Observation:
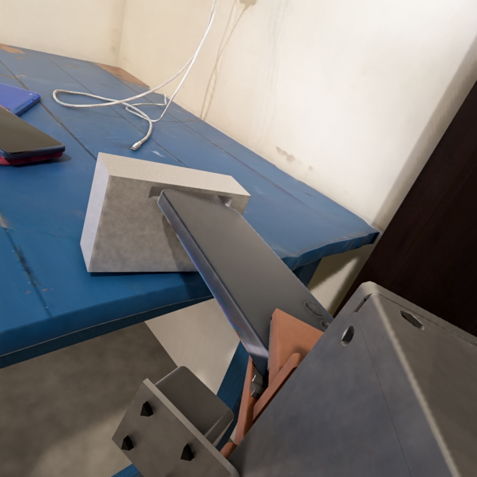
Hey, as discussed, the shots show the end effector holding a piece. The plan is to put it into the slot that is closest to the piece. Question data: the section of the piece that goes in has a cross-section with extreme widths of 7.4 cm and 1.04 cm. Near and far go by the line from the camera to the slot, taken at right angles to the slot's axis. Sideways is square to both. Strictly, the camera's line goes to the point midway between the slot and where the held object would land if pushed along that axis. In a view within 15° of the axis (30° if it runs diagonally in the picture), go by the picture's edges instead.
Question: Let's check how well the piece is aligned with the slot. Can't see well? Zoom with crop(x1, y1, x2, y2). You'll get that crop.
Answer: crop(80, 100, 310, 330)
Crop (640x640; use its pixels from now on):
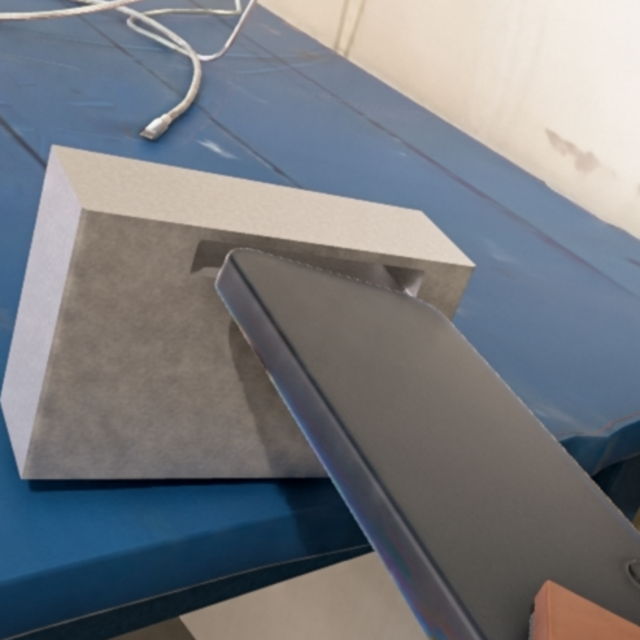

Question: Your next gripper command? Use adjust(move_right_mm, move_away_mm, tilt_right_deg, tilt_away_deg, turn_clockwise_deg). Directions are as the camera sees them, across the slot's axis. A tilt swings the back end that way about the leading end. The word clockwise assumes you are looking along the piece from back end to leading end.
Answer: adjust(0.0, 0.4, 0, 0, -8)

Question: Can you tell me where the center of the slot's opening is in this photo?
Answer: [315, 272]

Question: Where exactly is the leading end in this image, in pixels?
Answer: [326, 286]

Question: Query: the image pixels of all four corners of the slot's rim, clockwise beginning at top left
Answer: [199, 238], [426, 270], [413, 300], [189, 274]

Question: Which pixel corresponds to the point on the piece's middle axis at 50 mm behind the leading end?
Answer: [400, 383]

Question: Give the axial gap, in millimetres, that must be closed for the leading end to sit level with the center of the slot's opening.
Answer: 9 mm

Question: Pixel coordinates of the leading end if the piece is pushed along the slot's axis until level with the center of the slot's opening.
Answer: [314, 271]

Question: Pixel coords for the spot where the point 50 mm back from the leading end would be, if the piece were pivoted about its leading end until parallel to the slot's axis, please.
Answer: [400, 384]

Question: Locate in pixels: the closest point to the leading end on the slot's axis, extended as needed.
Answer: [326, 287]
